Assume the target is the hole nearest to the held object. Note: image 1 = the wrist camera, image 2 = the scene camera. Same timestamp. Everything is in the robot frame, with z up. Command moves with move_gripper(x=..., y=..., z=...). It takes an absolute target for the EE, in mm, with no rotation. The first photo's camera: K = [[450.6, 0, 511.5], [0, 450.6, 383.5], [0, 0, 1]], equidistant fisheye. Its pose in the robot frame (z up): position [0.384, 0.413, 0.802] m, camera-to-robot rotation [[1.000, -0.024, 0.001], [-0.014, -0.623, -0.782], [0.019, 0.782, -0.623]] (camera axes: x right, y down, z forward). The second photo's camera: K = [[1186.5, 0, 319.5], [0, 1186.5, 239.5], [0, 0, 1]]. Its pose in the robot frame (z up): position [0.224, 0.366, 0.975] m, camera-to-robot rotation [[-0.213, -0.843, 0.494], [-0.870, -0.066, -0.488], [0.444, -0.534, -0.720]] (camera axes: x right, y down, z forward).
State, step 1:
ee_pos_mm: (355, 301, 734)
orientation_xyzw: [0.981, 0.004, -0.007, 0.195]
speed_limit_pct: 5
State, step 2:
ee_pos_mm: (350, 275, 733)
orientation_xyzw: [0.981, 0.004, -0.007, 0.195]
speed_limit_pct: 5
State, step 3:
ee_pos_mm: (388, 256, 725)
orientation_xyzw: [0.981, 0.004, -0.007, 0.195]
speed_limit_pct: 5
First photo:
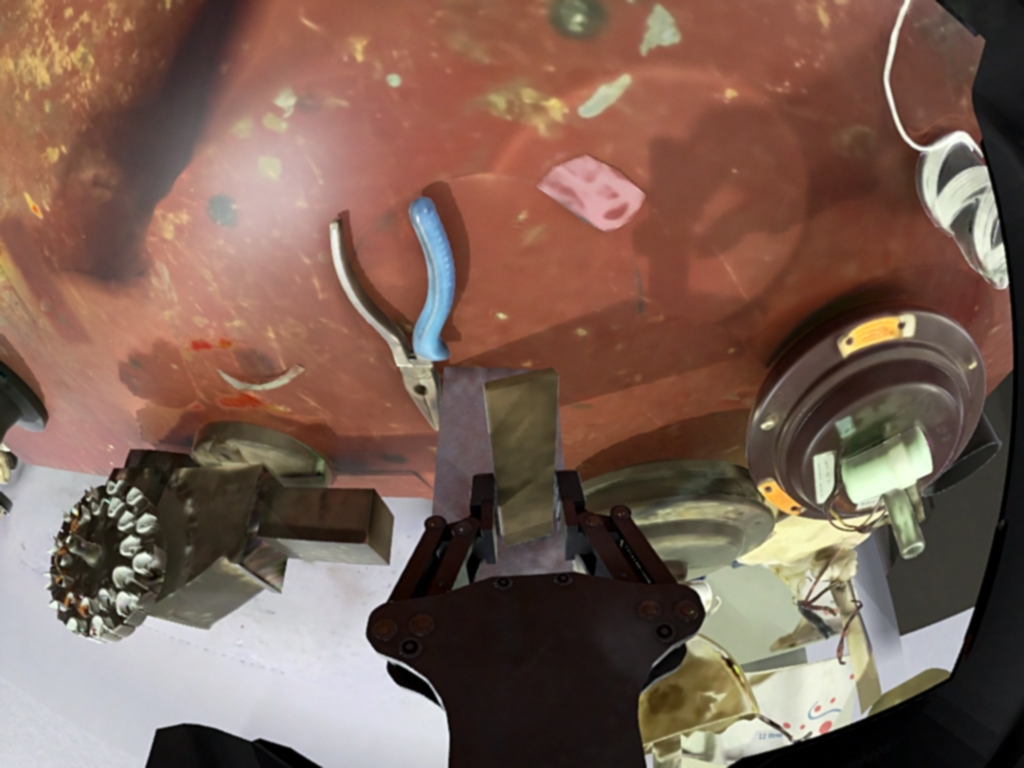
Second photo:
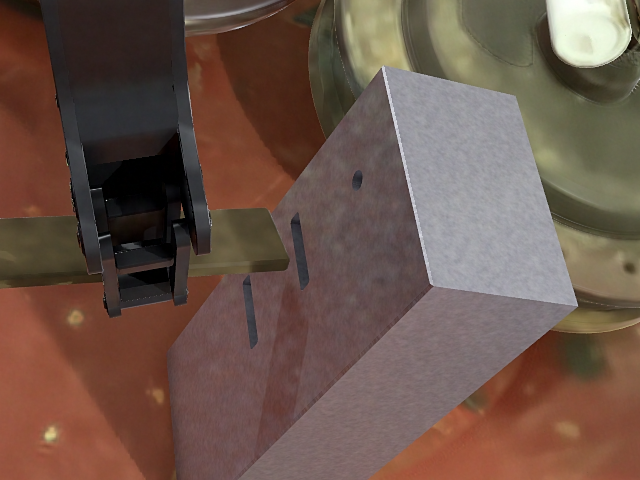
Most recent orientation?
[0.981, 0.004, -0.007, 0.195]

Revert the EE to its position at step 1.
move_gripper(x=355, y=301, z=734)

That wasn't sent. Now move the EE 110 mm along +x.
move_gripper(x=498, y=256, z=725)

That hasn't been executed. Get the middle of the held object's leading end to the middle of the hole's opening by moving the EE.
move_gripper(x=387, y=247, z=721)
